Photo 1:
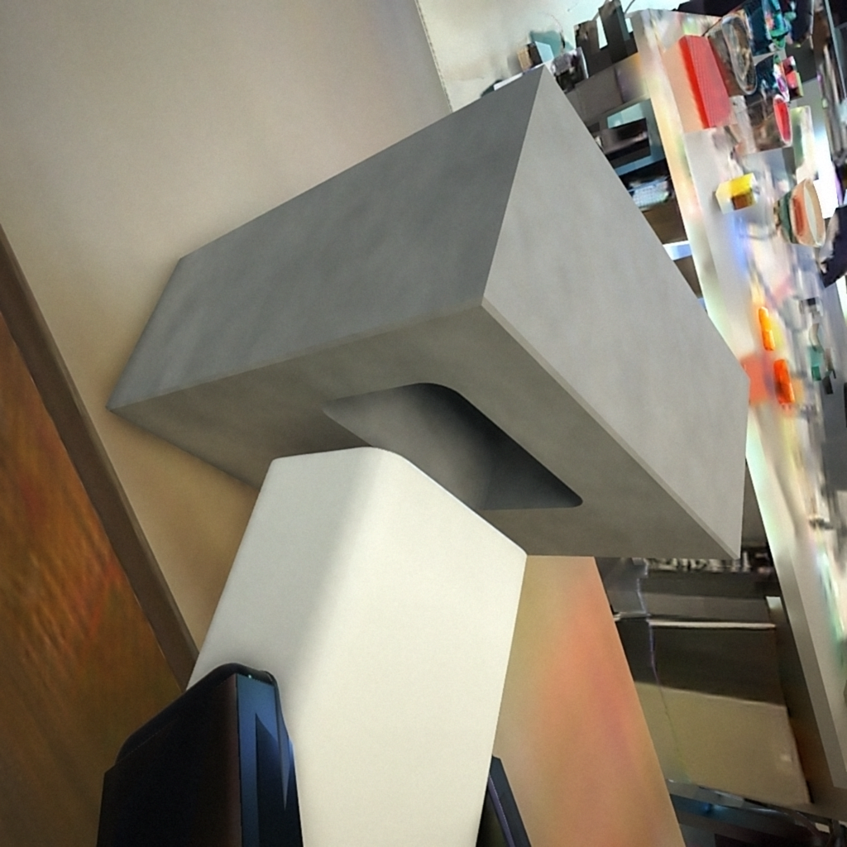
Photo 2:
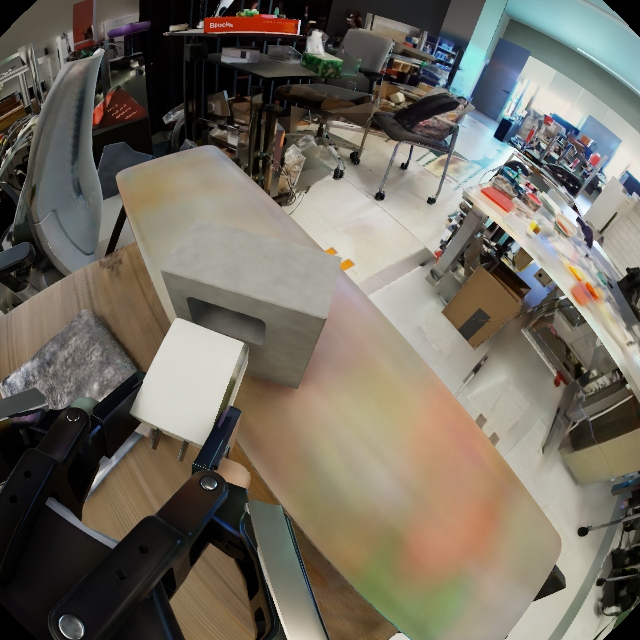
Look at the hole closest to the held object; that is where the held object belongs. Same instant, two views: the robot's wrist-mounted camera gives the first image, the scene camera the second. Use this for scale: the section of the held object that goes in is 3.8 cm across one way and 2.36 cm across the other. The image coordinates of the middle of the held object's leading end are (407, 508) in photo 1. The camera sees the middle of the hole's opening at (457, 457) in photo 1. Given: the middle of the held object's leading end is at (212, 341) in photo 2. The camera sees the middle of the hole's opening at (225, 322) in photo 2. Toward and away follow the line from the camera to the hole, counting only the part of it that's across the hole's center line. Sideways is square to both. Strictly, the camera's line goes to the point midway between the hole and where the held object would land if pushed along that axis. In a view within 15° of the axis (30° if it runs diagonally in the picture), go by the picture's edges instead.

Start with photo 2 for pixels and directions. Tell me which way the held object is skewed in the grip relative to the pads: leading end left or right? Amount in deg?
left, 1°
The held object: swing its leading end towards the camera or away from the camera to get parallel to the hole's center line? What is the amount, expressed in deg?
towards, 1°
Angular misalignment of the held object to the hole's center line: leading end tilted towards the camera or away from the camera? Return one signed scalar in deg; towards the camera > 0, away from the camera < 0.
-1
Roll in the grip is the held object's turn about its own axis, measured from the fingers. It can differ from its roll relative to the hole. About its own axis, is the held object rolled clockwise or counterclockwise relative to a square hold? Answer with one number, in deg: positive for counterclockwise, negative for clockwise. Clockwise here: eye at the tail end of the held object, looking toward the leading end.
-1
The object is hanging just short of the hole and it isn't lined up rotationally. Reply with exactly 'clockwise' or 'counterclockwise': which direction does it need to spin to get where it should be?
counterclockwise
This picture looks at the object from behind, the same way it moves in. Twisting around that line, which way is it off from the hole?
Clockwise.
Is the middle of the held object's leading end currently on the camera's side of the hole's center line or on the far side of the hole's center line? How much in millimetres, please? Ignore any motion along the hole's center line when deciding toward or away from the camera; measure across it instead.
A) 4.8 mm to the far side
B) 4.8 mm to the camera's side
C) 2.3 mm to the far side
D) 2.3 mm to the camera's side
A
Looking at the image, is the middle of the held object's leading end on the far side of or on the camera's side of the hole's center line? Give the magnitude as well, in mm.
far side, 4.8 mm
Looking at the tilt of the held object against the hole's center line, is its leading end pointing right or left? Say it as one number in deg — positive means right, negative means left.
+1
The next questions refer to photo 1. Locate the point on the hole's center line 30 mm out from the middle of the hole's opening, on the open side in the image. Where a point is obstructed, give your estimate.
(407, 657)
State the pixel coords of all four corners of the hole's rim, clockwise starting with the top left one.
(310, 404), (440, 377), (594, 506), (468, 510)
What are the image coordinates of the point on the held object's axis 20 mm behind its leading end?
(370, 645)
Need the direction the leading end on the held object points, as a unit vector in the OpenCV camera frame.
[0.24, -0.87, 0.43]
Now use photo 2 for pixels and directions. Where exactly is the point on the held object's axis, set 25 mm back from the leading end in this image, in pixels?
(191, 387)
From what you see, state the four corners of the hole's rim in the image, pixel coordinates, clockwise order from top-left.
(184, 295), (266, 320), (264, 346), (193, 323)
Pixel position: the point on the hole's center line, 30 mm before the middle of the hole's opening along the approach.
(201, 378)
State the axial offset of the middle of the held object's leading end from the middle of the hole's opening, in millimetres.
9.8 mm
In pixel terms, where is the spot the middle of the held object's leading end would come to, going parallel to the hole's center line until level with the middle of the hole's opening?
(219, 324)
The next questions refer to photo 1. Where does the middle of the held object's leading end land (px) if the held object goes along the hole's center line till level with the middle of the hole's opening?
(423, 449)
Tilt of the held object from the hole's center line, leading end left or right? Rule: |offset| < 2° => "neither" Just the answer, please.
neither
